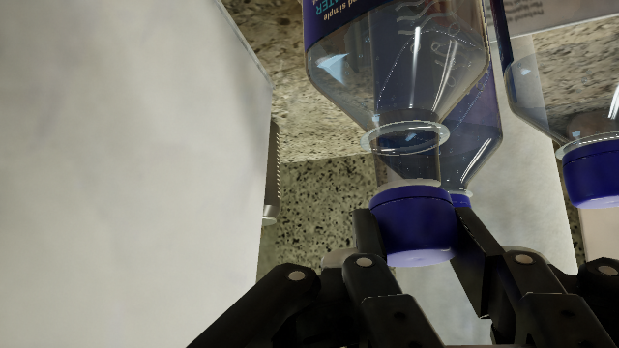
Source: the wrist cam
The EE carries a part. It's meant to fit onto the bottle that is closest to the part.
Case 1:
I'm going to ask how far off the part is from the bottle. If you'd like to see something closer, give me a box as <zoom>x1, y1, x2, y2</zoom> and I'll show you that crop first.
<zoom>320, 170, 460, 310</zoom>
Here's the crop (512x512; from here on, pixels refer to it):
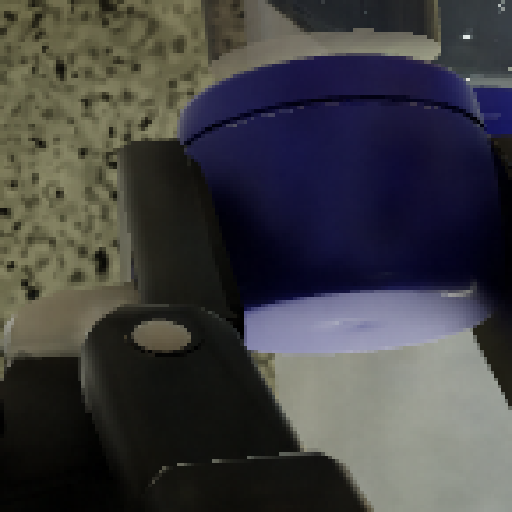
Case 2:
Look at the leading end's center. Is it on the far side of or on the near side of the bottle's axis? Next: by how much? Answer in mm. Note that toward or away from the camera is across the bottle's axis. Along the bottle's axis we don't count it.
0 mm
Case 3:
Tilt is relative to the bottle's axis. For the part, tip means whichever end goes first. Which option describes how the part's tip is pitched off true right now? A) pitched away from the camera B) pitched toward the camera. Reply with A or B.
A
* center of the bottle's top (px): (323, 62)
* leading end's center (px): (322, 107)
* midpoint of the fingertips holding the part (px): (326, 224)
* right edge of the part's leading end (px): (475, 92)
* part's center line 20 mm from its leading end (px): (346, 305)
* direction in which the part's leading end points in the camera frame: [-0.02, -0.91, 0.41]
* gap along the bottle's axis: 5 mm
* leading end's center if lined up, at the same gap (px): (328, 107)
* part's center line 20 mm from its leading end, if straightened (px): (343, 310)
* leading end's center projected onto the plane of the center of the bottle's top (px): (318, 61)
